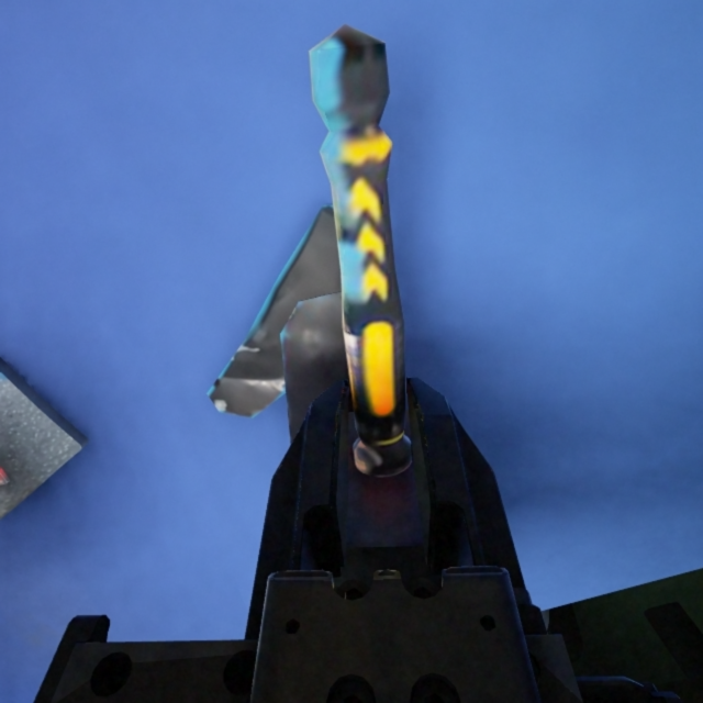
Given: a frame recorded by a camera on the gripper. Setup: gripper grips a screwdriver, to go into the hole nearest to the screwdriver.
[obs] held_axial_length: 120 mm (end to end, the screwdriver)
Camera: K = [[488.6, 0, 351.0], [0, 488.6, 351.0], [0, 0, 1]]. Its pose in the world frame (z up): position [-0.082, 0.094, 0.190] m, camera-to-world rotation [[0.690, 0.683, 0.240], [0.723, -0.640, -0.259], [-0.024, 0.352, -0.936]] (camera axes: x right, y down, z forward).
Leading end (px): (383, 460)
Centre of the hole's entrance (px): (381, 450)
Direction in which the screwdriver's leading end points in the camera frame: [0.10, 0.81, 0.59]
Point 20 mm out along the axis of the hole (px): (378, 408)
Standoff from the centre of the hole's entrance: 6.8 mm
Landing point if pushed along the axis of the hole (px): (384, 474)
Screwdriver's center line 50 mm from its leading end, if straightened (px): (375, 334)

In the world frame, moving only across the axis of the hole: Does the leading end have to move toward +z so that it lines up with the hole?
No

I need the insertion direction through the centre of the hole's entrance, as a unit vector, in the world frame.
[0.75, -0.61, -0.26]

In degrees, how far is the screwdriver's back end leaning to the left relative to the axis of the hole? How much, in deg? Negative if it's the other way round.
1

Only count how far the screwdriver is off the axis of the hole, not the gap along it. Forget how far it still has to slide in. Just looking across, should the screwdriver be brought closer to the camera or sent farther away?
farther away

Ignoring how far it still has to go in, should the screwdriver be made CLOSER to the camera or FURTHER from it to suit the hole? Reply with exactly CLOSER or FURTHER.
FURTHER

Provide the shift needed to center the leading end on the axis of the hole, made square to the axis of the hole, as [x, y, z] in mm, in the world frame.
[-2.4, 1.5, -10.4]

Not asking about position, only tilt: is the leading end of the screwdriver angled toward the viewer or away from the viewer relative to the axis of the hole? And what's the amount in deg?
0 degrees

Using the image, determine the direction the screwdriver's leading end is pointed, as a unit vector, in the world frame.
[0.76, -0.60, -0.27]
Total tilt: 1 degree
